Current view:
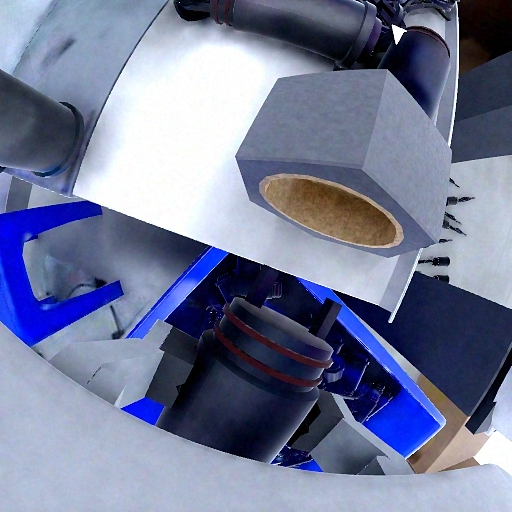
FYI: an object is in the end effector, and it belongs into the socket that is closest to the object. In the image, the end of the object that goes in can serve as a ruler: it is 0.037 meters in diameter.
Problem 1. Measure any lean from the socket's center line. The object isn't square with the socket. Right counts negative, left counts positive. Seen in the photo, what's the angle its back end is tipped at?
5°
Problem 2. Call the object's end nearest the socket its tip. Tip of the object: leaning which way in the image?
Right
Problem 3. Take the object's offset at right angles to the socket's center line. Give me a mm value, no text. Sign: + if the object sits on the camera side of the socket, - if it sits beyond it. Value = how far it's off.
-7.6
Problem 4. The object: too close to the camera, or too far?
Too far
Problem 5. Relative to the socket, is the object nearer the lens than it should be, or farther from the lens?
Farther
